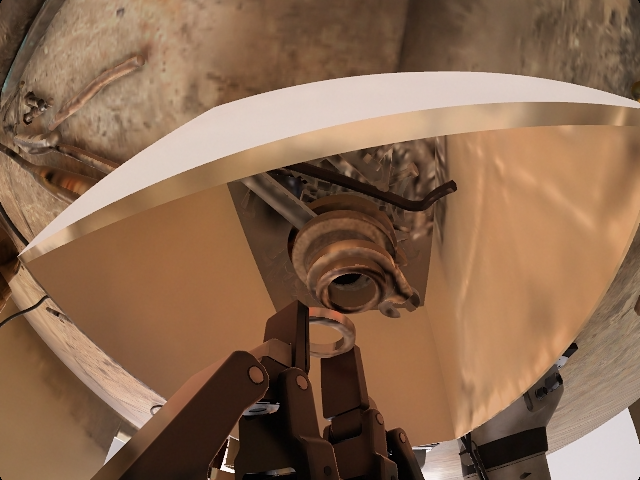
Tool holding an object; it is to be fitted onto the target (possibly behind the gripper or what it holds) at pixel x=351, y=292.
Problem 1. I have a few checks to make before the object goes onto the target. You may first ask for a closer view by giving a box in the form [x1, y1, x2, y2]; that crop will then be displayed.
[260, 200, 450, 390]
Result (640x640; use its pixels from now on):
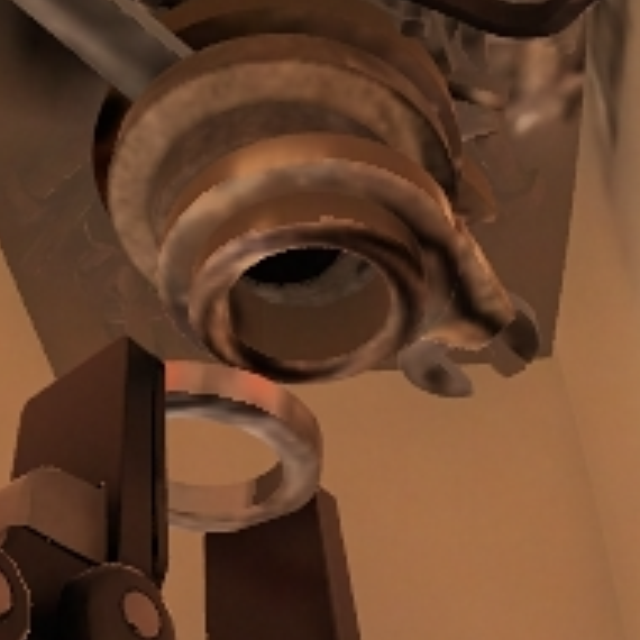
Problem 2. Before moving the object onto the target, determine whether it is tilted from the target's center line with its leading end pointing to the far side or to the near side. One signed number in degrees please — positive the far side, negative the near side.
-1
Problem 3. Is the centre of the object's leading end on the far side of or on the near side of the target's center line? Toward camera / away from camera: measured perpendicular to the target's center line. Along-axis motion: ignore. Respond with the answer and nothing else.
Far side
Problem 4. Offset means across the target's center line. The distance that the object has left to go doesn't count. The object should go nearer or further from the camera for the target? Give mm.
Nearer, 12 mm.
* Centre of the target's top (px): [309, 313]
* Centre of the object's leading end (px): [198, 440]
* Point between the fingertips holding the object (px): [184, 447]
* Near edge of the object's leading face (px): [198, 362]
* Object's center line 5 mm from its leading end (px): [195, 467]
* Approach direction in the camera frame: [0.09, -0.57, 0.82]
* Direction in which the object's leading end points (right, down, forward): [0.10, -0.58, 0.80]
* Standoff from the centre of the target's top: 16 mm
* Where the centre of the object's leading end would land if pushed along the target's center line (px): [208, 358]
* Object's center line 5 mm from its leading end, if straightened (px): [195, 467]
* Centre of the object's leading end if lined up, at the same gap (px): [309, 396]
